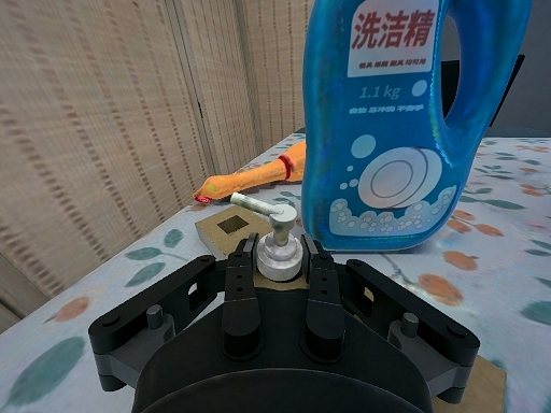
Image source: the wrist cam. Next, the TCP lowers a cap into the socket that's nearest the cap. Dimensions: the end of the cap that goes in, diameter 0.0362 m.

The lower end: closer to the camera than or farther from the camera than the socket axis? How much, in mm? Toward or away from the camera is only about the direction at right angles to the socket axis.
0.7 mm farther
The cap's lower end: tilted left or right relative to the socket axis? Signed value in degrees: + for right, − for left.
-6
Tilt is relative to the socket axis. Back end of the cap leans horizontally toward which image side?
Right
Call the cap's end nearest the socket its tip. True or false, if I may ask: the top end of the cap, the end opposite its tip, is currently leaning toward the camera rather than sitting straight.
True
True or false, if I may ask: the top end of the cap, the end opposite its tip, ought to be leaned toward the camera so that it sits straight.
False
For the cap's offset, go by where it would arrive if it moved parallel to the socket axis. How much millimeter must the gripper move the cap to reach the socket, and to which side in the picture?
3.4 mm to the right
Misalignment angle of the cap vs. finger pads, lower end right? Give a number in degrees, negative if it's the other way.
-2
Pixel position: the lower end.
[278, 261]
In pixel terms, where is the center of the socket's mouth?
[283, 264]
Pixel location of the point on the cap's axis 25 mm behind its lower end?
[280, 240]
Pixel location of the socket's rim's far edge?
[282, 248]
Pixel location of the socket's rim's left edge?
[260, 265]
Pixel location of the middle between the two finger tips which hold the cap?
[279, 247]
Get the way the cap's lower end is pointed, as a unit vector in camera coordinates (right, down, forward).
[-0.04, 0.78, 0.63]
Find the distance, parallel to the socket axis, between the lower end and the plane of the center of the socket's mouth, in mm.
3.0 mm
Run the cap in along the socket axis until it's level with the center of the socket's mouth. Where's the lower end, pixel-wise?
[279, 263]
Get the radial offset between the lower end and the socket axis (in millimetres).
3.5
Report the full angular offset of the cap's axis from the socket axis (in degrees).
10
